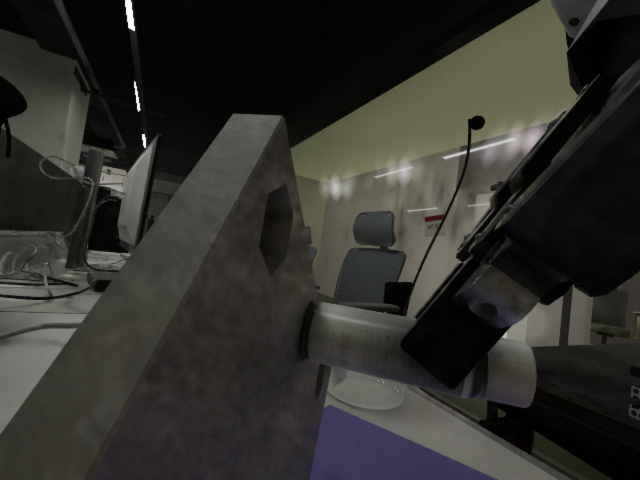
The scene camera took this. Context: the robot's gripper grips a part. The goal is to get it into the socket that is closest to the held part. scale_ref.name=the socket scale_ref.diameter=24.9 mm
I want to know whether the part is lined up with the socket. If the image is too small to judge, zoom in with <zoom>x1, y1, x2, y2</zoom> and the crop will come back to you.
<zoom>240, 190, 530, 480</zoom>
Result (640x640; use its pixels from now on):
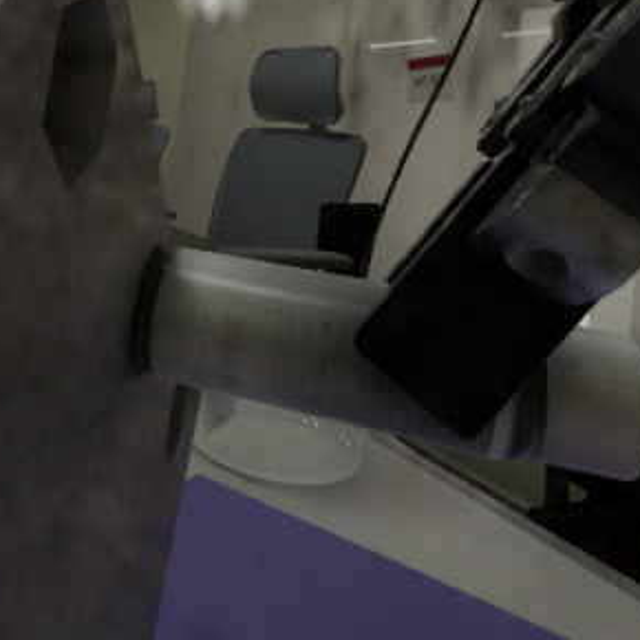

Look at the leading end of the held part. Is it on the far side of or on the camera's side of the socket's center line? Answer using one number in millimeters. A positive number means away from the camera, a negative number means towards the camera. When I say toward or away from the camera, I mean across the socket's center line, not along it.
0

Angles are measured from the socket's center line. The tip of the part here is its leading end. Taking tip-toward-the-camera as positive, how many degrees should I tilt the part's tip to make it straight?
6 degrees
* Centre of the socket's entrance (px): (148, 310)
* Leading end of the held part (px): (158, 308)
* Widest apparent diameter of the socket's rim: 138 px
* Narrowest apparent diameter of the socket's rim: 27 px
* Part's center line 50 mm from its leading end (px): (440, 367)
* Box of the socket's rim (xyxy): [128, 243, 165, 380]
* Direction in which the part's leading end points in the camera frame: [-0.94, -0.11, 0.32]
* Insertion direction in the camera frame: [-0.97, -0.12, 0.21]
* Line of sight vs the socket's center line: 78 deg
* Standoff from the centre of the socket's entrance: 2 mm
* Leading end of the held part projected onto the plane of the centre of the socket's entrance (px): (149, 306)
